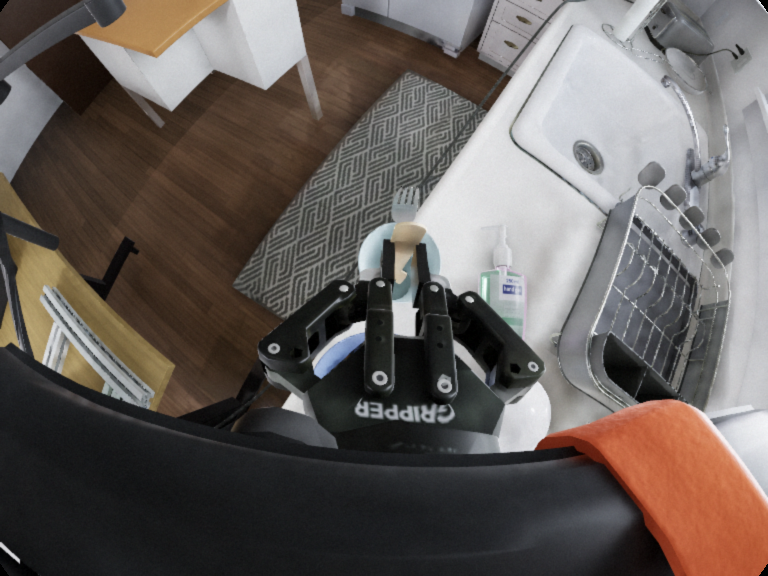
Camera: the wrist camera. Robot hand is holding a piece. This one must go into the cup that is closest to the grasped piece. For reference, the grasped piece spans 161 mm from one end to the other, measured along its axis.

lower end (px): (387,281)
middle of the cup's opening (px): (400,261)
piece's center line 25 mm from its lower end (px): (389,276)
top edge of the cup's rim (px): (399,223)
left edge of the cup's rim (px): (359,260)
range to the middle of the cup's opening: 34.4 cm
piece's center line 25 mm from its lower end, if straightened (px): (388,276)
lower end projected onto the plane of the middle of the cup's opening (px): (386,284)

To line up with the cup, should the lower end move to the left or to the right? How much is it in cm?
1.45 cm right

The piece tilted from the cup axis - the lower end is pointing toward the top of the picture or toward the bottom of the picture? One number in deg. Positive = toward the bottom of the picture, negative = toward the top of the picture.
0

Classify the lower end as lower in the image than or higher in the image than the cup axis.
lower

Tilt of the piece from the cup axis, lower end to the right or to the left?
left

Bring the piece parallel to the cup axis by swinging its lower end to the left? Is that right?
no
